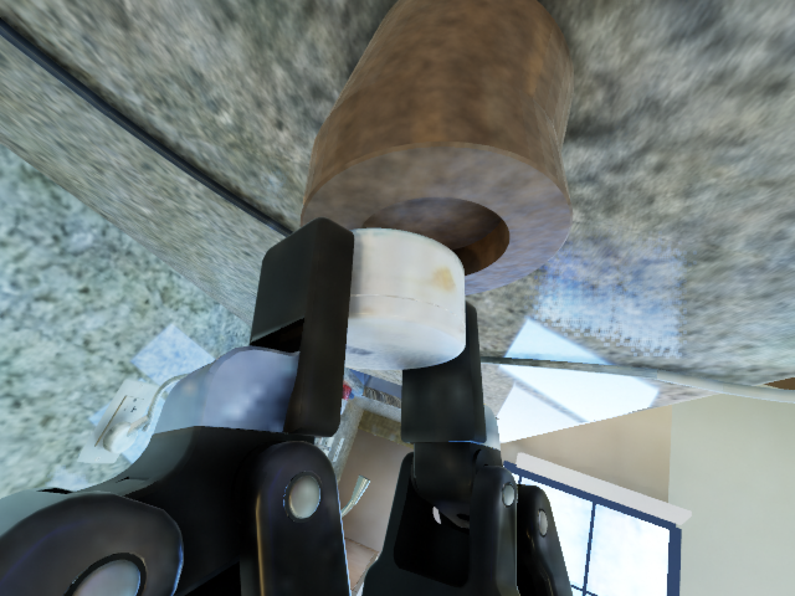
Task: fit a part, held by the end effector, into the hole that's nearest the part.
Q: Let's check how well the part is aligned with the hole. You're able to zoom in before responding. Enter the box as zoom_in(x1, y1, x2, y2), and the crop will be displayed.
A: zoom_in(150, 0, 570, 420)
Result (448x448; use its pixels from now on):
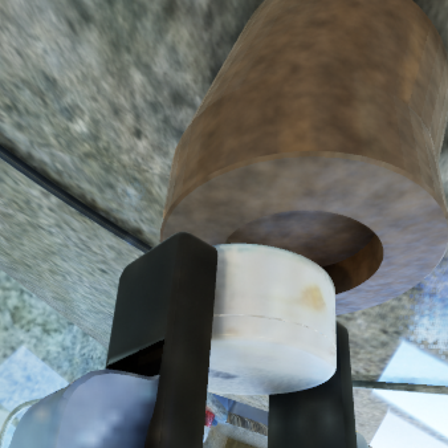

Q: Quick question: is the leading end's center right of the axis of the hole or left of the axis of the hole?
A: Left

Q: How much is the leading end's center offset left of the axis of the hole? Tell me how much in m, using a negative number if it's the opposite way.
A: 0.0134

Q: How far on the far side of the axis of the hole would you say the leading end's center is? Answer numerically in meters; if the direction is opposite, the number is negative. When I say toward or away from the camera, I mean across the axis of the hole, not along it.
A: -0.0094

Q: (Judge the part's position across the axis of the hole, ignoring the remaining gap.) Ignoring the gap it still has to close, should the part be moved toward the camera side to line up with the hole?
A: No

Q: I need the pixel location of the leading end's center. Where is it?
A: (246, 295)

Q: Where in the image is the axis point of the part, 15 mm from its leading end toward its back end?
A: (243, 355)

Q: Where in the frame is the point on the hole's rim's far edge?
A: (295, 299)

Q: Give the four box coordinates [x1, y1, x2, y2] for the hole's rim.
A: [220, 210, 383, 299]

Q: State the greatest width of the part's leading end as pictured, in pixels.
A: 177 px

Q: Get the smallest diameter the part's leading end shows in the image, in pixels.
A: 87 px

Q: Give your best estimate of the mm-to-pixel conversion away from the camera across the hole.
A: 2.0

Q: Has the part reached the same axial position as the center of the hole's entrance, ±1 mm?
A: No

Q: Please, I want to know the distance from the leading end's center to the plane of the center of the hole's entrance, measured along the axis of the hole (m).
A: 0.0149 m

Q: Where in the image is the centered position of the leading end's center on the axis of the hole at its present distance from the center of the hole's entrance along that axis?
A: (300, 312)

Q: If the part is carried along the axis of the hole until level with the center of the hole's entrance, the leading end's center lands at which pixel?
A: (249, 242)
